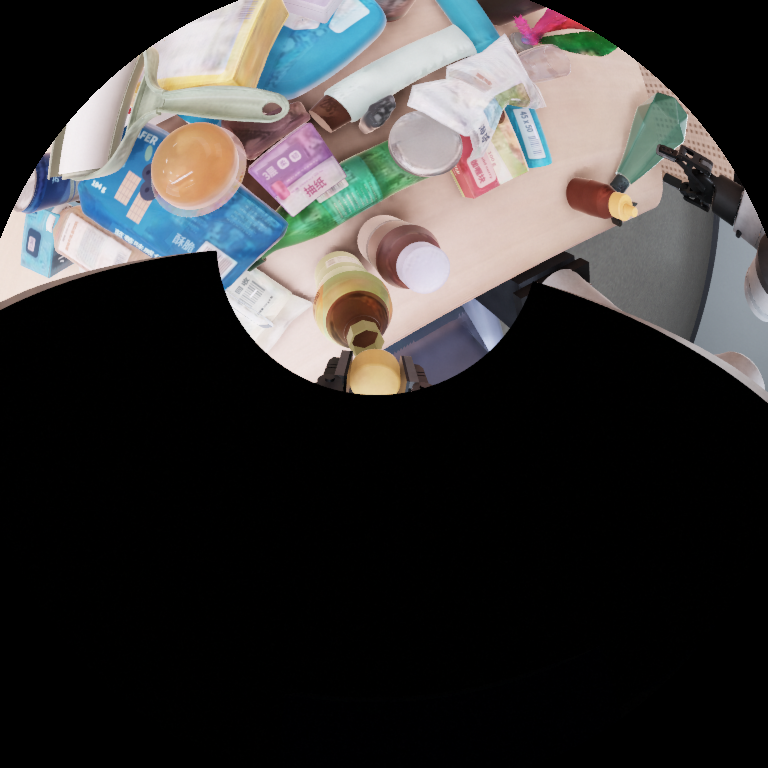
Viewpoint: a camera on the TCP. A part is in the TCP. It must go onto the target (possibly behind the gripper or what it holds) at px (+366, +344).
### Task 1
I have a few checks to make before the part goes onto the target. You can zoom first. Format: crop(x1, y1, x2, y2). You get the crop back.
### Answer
crop(320, 290, 430, 400)
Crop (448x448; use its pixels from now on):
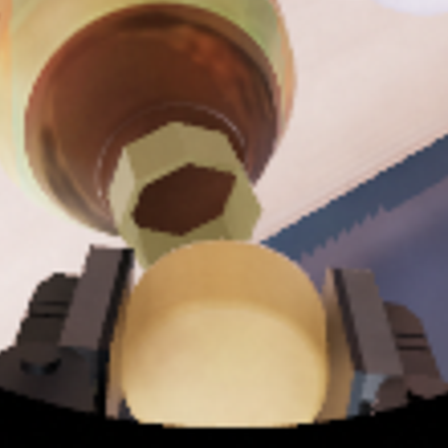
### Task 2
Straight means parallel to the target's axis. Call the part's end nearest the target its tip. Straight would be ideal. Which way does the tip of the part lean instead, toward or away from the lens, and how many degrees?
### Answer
Away from the lens, 4.2°
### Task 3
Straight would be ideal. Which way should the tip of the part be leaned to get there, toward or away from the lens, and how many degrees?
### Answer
Toward the lens, 4.2°
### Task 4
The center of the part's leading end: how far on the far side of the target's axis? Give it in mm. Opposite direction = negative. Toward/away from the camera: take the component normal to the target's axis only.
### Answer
1.5
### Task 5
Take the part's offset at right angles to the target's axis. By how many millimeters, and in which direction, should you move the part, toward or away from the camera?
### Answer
1.5 mm toward the camera
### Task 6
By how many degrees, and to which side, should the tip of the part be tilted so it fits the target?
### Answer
12.5° to the left
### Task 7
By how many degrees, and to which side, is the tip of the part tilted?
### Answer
12.5° to the right
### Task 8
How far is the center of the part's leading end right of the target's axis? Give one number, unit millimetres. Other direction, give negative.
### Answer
-0.6
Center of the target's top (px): [191, 220]
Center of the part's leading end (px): [224, 320]
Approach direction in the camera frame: [-0.24, -0.62, 0.75]
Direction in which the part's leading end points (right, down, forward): [-0.01, -0.63, 0.78]
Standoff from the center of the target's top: 27.8 mm
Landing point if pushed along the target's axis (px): [190, 228]
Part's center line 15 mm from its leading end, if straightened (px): [247, 380]
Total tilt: 13.2 degrees
